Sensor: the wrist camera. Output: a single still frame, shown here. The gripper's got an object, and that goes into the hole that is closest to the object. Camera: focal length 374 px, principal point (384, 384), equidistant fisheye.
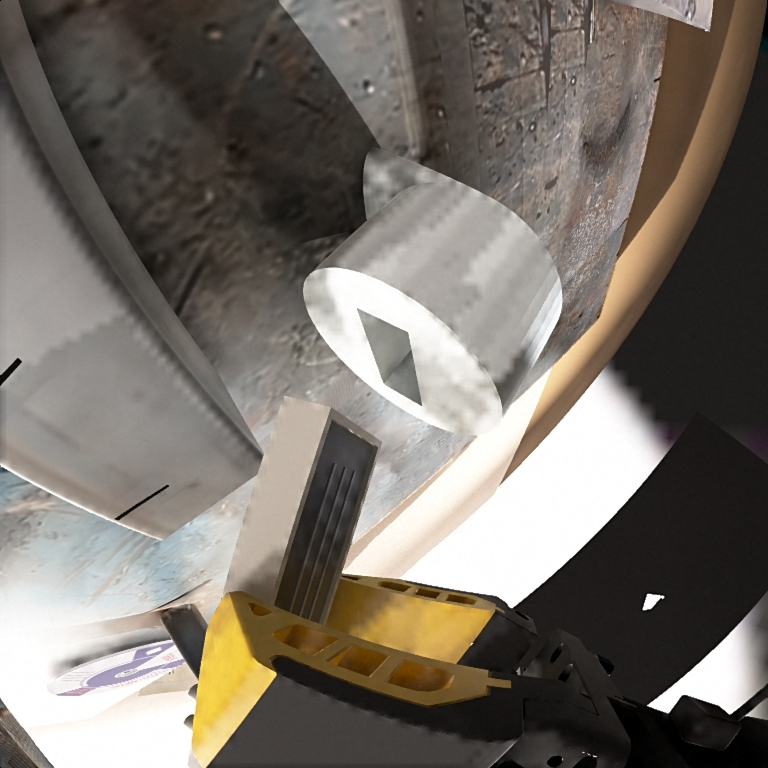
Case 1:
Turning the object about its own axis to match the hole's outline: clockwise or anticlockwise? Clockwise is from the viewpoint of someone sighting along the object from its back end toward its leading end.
Clockwise

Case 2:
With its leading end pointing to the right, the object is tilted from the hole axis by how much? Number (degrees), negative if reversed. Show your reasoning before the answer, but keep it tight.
Leading end at (339, 422)
50 mm back along its center line: (289, 583)
If it were straight, that would be at (234, 556)
The difference has a component of 60.3 px to the right
At about 3.52 px/mm, that's 60.3 / 3.52 = 17.1 mm
Its back end leans asin(17.1 / 50) = 20° that way, so its leading end points to the left
Final answer: -20

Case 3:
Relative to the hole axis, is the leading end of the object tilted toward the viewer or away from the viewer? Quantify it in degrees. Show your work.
If it were straight, the object would be seen about 81° from end-on
It's seen about 83° from end-on
Its back end leans 83 - 81 = 2° away from the viewer, so its leading end points toward the viewer
Final answer: Toward, 2 degrees
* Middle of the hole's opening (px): (393, 363)
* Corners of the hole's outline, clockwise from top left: (356, 307), (408, 332), (422, 406), (383, 384)
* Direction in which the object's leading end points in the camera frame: [0.29, -0.92, 0.26]
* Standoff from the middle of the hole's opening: 23.8 mm
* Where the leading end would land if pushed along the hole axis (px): (387, 361)
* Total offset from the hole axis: 2.5 mm
